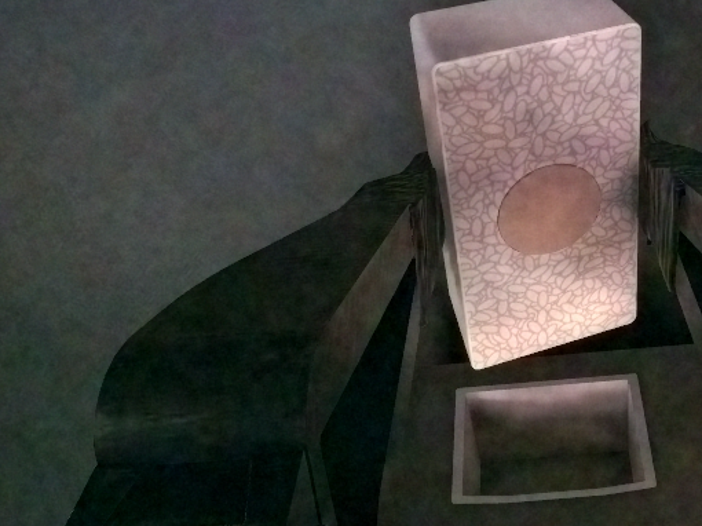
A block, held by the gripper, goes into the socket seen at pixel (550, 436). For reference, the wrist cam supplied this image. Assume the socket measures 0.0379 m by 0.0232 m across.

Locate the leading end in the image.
[541, 310]
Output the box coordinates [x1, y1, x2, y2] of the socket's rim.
[462, 379, 646, 499]
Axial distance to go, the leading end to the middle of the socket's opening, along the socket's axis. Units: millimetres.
23 mm
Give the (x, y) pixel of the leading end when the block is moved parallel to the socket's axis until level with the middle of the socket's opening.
[547, 372]
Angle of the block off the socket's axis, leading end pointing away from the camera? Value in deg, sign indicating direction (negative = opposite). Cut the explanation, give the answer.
-7
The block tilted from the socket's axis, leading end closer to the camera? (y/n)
yes
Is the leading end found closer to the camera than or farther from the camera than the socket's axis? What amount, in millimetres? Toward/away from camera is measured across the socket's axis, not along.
15 mm farther
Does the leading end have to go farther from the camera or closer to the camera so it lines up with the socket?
closer
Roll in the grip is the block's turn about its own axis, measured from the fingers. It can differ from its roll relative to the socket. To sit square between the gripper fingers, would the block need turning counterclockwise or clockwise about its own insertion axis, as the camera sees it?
Clockwise
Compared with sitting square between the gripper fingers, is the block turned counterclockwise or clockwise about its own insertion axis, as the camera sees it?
Counterclockwise
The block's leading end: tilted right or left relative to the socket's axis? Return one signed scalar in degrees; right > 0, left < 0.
-1
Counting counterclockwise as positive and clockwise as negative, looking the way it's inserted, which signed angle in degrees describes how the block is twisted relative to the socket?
16°
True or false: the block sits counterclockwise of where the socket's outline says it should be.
True.
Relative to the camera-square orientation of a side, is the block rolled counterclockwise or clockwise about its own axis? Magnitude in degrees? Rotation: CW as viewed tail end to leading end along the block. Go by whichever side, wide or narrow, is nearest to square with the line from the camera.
16° counterclockwise
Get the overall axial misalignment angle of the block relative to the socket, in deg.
7
